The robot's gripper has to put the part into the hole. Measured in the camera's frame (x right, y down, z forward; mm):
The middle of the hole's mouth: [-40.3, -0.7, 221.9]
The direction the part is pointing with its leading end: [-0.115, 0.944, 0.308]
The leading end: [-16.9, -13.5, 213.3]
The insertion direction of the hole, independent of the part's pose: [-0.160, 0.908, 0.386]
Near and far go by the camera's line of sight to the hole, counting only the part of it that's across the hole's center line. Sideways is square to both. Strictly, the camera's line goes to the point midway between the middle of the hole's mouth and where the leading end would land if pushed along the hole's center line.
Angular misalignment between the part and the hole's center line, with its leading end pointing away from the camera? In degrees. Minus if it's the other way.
-5
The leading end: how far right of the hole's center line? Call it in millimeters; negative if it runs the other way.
20.4
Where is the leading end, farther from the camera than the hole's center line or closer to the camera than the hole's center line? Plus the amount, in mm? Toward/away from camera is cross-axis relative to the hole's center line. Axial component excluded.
4.5 mm closer
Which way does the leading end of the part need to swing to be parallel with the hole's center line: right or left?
left
